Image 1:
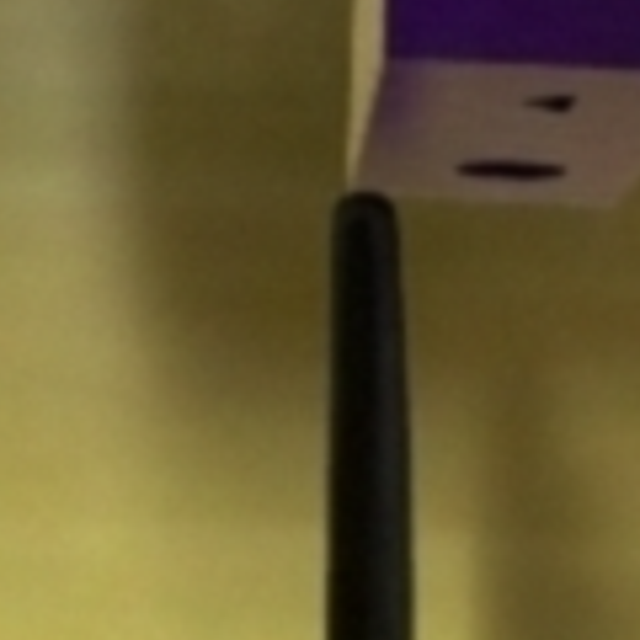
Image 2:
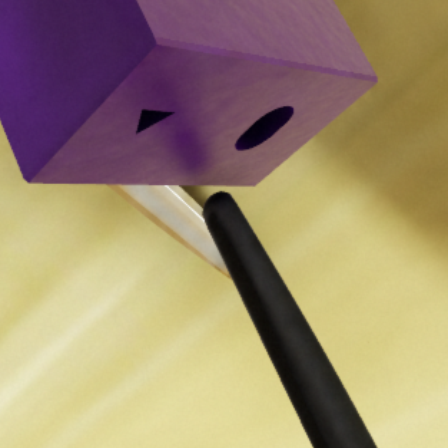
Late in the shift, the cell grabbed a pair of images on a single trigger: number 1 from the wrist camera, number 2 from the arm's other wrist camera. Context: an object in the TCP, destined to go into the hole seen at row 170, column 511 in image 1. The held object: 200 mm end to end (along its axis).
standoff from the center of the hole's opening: 1.7 mm
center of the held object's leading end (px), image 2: (211, 196)
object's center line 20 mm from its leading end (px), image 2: (299, 362)
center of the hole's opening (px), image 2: (264, 128)
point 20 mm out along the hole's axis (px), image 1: (493, 473)
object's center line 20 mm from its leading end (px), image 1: (367, 493)
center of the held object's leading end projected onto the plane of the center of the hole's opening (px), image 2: (205, 183)
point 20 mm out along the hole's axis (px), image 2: (354, 304)
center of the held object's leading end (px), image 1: (364, 191)
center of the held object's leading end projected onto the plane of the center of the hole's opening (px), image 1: (365, 164)
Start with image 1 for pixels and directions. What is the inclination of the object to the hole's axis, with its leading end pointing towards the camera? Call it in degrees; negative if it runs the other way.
-0.5
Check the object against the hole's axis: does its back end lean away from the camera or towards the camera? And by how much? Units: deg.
towards, 0.5°
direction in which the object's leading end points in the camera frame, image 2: [-0.44, -0.82, 0.37]
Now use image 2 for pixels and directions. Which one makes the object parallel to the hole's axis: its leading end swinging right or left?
right
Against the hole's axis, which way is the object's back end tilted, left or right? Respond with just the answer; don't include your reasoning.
right
